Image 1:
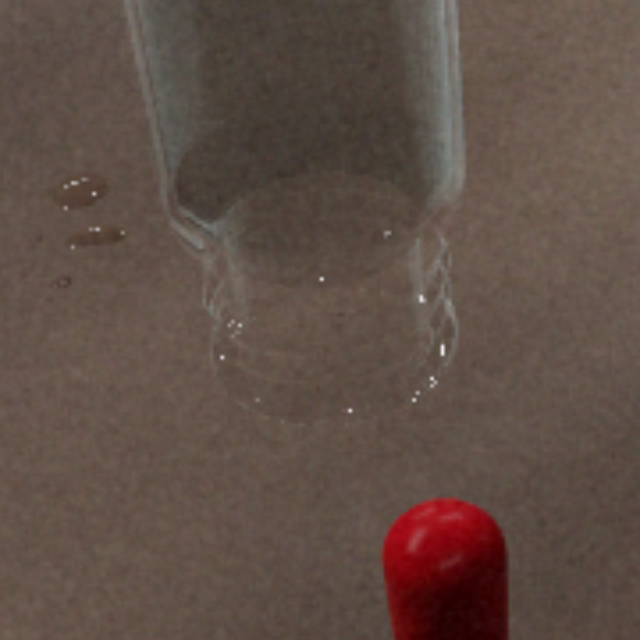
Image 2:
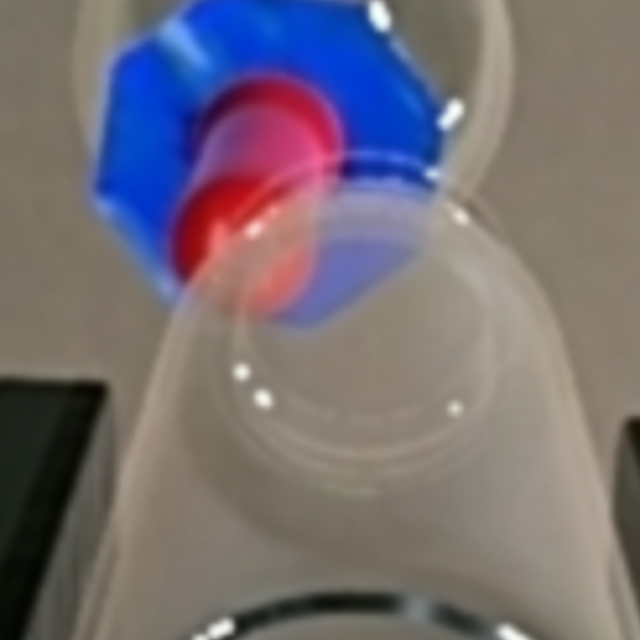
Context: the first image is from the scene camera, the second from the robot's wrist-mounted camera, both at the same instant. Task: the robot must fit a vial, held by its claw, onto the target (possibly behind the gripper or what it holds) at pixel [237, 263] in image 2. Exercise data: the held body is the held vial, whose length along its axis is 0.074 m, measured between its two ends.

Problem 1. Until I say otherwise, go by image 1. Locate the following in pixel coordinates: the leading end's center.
[335, 351]

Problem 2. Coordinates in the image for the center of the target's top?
[441, 519]

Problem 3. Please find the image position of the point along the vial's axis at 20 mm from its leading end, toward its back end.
[312, 169]

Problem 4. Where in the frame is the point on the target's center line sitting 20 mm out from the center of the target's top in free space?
[428, 361]

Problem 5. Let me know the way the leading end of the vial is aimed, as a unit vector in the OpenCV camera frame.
[0.04, 0.72, 0.70]

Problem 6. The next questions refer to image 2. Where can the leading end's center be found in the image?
[365, 300]

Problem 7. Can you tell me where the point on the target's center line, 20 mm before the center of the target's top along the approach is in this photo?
[218, 339]

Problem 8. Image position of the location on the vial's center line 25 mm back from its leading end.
[363, 422]

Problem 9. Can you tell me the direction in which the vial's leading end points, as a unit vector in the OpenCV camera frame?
[-0.06, -0.16, 0.99]

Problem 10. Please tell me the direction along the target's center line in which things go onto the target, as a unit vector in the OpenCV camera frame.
[-0.06, -0.16, 0.99]

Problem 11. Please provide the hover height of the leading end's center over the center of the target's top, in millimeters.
16.7

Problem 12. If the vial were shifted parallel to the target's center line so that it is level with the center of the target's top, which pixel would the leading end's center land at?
[366, 239]

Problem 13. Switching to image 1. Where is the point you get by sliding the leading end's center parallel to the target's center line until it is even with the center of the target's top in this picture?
[353, 481]

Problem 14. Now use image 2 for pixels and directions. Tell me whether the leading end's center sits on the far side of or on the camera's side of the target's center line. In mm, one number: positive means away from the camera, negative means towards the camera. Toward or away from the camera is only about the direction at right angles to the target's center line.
-3.6

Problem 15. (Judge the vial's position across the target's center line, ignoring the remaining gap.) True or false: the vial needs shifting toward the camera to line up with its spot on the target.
False

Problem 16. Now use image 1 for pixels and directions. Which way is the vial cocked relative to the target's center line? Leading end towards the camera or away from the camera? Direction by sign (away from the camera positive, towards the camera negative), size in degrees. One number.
0
